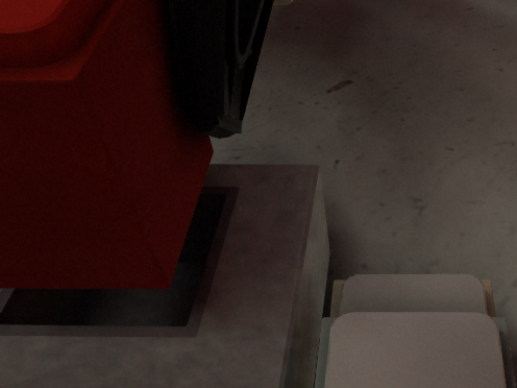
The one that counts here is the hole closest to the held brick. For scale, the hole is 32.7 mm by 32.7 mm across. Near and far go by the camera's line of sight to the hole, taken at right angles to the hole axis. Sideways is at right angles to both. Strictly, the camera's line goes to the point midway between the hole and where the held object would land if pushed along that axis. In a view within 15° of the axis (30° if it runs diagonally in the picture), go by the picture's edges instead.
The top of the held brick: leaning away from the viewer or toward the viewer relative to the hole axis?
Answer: toward
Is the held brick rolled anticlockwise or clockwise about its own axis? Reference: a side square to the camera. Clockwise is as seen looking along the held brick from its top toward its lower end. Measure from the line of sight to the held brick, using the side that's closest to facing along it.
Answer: clockwise
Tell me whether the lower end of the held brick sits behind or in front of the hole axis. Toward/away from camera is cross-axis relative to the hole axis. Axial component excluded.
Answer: in front
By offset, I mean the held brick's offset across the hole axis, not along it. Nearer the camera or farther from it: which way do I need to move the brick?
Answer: Farther from it.
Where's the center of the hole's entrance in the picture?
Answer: [122, 252]
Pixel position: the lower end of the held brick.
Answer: [101, 213]
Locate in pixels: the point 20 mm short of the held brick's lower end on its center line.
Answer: [53, 120]
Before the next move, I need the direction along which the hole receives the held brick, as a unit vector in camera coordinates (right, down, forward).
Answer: [0.00, 0.72, 0.69]
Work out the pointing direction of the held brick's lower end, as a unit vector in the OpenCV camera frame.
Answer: [0.01, 0.70, 0.72]
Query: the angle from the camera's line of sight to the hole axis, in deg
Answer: 47
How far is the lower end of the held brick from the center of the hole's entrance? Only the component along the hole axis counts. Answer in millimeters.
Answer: 13.4 mm
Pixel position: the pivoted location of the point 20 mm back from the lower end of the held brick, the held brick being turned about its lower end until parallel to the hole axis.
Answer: [56, 117]
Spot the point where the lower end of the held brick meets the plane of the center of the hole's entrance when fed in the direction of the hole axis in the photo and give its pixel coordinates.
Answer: [125, 264]
